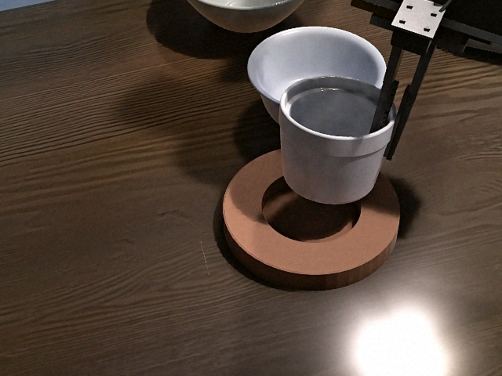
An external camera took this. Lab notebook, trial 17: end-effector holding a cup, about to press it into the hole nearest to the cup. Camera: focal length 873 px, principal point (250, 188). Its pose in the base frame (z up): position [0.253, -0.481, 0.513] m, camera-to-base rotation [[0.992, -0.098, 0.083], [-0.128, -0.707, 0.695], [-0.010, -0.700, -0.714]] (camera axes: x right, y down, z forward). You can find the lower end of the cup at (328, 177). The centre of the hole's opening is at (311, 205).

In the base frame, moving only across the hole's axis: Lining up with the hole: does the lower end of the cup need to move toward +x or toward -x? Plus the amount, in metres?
-x, 0.0149 m
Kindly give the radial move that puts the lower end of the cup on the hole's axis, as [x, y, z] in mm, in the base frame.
[-14.9, -11.0, 0.0]
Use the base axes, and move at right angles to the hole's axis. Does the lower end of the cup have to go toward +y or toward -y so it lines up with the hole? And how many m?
-y, 0.0110 m
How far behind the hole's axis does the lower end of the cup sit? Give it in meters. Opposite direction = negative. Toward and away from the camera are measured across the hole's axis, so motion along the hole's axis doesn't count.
0.0141
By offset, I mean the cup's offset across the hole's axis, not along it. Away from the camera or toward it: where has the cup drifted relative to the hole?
Away from it
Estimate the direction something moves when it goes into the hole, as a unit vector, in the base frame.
[0.00, 0.00, -1.00]
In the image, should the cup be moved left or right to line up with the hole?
Left
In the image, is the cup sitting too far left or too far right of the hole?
Right
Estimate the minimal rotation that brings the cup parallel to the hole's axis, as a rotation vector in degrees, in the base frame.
[7, -5, 0]
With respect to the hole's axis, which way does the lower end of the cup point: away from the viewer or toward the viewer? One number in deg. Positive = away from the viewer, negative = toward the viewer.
-8
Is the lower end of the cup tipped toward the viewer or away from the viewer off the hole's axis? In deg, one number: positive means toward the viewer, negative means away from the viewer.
8
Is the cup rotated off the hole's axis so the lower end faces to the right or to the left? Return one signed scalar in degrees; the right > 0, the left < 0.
-3
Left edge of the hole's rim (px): (261, 201)
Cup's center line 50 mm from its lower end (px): (336, 123)
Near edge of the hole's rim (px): (308, 242)
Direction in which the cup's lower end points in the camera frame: [-0.05, 0.79, 0.62]
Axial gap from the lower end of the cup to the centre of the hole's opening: 0.0179 m
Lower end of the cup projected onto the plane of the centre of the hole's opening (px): (327, 193)
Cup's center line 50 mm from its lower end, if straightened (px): (332, 128)
